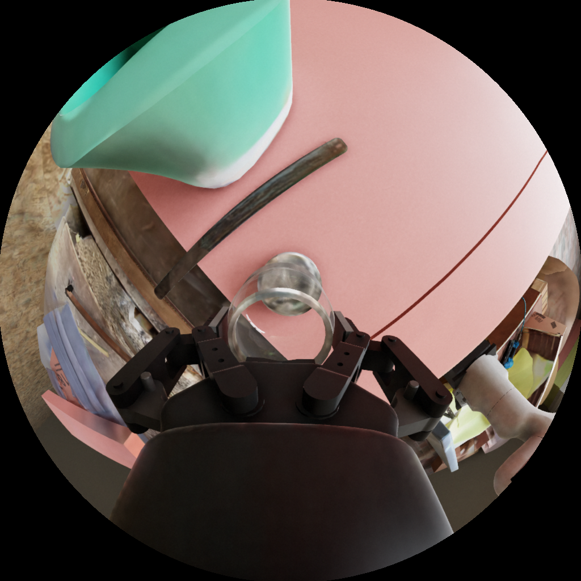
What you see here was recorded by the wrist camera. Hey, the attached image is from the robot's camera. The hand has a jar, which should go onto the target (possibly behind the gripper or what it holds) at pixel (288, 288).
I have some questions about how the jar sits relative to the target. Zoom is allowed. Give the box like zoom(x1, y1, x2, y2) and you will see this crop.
zoom(230, 240, 350, 360)
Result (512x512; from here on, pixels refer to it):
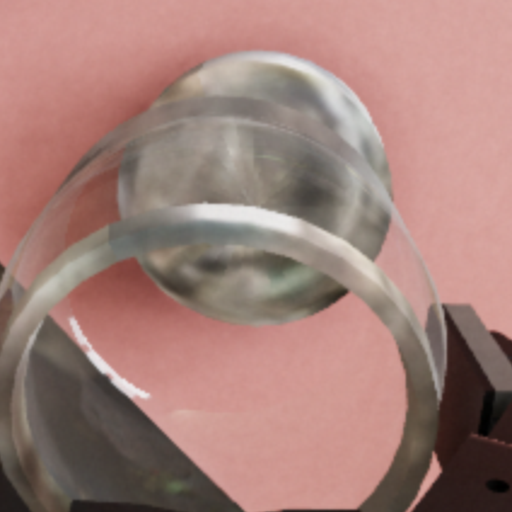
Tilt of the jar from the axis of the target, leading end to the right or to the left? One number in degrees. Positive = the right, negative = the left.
-3.5
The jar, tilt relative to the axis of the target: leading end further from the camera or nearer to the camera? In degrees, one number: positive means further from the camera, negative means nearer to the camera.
1.4
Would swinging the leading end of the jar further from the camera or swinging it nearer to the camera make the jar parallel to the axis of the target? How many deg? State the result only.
Nearer, 1.4 degrees
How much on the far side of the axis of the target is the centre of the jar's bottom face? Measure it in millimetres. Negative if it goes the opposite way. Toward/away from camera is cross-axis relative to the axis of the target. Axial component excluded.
4.3
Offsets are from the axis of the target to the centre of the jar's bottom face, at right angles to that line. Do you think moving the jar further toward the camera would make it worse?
No
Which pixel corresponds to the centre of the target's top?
[251, 206]
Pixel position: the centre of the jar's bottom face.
[223, 272]
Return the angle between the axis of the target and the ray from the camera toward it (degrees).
18.5 degrees
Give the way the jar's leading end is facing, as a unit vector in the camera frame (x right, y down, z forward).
[-0.01, -0.31, 0.95]
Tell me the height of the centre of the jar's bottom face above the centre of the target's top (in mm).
33.7 mm
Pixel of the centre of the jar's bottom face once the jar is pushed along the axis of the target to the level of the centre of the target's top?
[235, 220]
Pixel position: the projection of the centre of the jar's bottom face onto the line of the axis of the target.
[242, 257]
